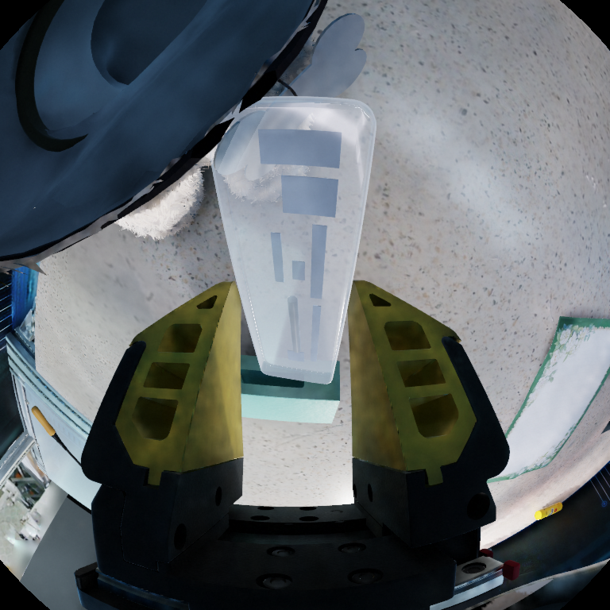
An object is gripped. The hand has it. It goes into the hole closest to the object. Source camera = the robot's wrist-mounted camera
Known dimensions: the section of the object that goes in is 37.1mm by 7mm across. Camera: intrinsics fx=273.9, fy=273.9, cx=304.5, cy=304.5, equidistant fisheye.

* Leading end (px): [297, 375]
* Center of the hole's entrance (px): [269, 378]
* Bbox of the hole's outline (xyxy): [234, 368, 305, 388]
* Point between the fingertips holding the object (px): [293, 288]
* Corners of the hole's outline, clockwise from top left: [237, 368], [305, 373], [304, 388], [234, 382]
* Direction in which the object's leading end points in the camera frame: [0.00, 0.64, 0.77]
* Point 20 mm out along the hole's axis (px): [265, 361]
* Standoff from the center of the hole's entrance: 8.1 mm
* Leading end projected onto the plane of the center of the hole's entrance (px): [297, 381]
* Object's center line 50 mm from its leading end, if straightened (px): [295, 316]
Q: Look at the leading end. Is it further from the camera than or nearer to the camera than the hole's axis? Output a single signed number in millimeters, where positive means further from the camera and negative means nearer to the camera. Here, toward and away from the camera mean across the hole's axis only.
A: -3.9
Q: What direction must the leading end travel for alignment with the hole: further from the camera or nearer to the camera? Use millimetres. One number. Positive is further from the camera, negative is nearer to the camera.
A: 3.9
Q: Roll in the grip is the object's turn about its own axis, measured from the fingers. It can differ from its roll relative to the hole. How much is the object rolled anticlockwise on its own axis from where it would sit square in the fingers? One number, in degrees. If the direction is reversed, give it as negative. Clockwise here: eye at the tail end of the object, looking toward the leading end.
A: -11
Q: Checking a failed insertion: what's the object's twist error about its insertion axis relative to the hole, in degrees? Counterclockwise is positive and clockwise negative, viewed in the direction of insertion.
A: -6°
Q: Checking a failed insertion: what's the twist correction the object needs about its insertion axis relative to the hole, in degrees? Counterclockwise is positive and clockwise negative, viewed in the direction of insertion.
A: 6°
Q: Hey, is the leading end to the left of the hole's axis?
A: No
